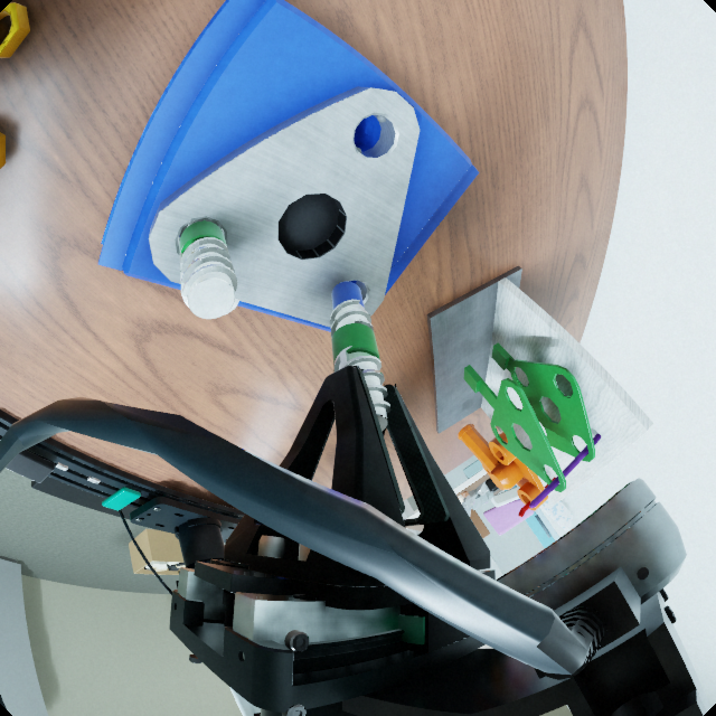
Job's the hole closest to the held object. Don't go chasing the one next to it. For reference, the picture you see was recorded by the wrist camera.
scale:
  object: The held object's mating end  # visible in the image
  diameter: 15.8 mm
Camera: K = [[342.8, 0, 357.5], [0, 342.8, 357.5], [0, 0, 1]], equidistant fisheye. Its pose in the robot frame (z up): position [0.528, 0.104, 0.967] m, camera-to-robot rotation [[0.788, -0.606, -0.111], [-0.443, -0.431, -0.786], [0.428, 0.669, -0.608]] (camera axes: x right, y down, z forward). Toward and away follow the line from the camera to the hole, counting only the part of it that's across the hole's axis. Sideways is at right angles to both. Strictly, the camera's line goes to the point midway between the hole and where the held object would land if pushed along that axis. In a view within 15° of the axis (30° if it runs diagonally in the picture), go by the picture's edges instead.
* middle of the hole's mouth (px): (351, 297)
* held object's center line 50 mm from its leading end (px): (356, 356)
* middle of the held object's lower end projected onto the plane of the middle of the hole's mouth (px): (342, 286)

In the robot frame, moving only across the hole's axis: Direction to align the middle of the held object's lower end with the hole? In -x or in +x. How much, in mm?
0 mm

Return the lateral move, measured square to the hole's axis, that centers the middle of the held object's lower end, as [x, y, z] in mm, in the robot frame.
[0.0, -10.1, 0.0]

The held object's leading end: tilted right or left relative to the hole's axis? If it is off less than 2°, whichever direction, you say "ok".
right

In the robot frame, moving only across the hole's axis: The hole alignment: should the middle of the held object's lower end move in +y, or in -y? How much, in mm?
-y, 10 mm

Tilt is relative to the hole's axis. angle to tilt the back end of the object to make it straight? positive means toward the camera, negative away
-10°

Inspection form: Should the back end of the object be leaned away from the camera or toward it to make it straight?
The back end should be leaned 10° away from the camera.

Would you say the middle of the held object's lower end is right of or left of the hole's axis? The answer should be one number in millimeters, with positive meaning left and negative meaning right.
0

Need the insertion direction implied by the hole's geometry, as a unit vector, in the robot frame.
[0.00, 0.00, -1.00]

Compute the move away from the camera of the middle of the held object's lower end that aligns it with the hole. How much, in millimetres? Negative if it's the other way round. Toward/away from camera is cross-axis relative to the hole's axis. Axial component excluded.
10

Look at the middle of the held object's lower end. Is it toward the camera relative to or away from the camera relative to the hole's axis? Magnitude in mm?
toward, 10 mm
